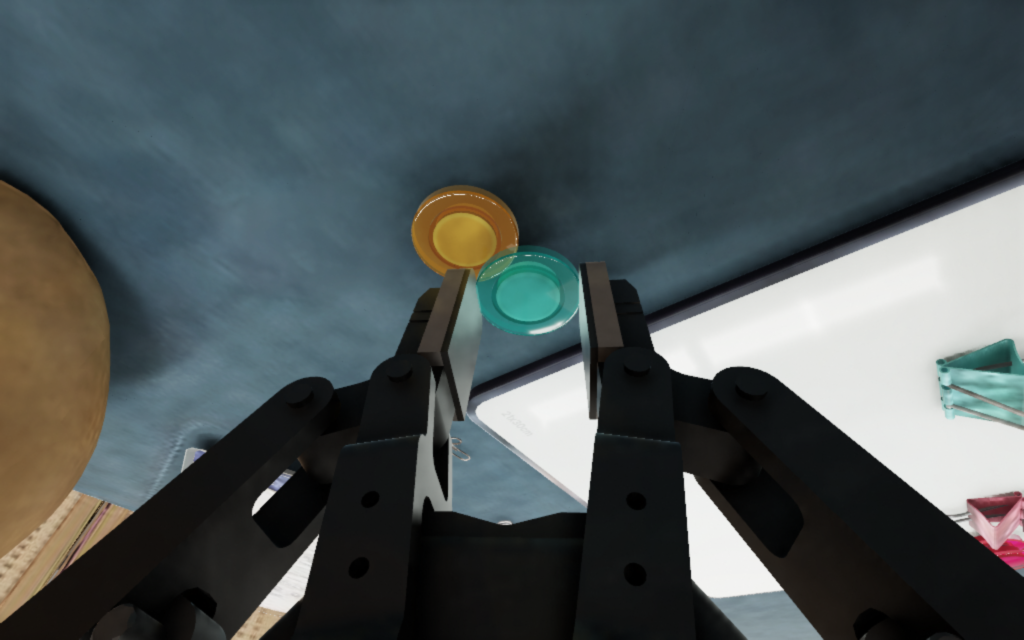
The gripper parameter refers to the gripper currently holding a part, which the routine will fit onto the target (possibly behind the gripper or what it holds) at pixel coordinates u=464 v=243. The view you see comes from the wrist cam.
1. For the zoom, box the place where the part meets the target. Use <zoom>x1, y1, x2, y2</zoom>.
<zoom>370, 0, 770, 400</zoom>
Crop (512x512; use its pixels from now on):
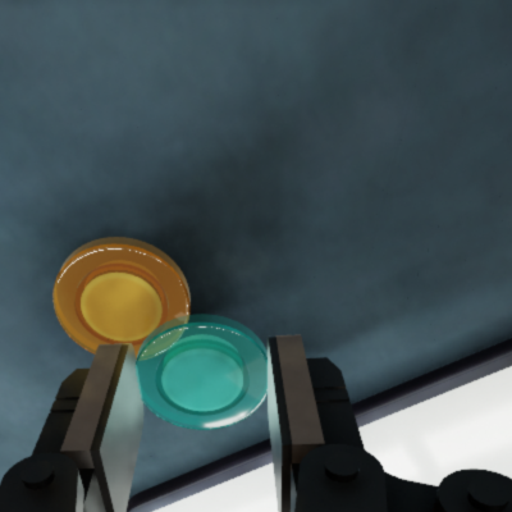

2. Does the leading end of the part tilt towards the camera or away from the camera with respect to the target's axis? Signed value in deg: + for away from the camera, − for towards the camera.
1

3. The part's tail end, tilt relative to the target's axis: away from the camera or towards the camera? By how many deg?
Towards, 1°

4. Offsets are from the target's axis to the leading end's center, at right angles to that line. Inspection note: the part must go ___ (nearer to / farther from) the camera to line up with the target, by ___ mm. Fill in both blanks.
Nearer to, 9.4 mm

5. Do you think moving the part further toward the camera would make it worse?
No

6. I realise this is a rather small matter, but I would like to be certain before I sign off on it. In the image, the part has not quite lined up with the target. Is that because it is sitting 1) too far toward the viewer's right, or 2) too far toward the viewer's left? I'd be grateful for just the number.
1

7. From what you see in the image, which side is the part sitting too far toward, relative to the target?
The right
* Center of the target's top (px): (121, 311)
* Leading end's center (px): (202, 366)
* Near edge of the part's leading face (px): (213, 310)
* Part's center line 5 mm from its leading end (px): (202, 380)
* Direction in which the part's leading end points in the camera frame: [0.05, -0.68, 0.73]
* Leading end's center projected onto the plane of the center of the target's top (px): (203, 355)
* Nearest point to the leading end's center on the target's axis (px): (118, 322)
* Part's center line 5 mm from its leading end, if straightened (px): (202, 380)
